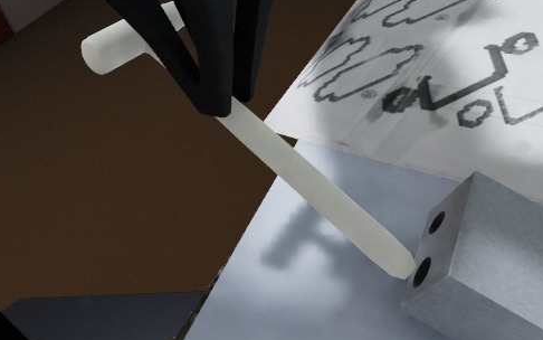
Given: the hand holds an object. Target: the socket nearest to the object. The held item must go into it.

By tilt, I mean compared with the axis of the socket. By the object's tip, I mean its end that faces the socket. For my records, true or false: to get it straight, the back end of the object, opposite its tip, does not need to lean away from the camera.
True

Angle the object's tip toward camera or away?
away

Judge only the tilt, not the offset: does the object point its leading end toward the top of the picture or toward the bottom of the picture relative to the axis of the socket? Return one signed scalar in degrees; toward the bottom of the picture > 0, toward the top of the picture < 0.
12.4

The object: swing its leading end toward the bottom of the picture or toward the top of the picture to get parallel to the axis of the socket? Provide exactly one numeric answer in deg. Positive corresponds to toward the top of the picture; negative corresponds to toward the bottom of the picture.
12.4

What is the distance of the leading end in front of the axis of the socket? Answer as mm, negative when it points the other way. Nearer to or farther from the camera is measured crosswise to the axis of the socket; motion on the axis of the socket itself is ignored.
1

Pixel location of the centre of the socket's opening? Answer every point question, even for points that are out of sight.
(421, 272)

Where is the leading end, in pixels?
(410, 272)

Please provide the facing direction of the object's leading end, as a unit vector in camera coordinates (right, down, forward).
[0.71, 0.67, -0.22]

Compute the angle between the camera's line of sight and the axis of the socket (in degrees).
72.2°

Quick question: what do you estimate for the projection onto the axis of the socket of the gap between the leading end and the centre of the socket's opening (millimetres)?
4 mm

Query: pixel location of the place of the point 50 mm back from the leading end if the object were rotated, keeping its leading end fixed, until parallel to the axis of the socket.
(283, 200)

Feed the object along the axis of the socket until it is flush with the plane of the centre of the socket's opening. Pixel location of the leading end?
(419, 277)
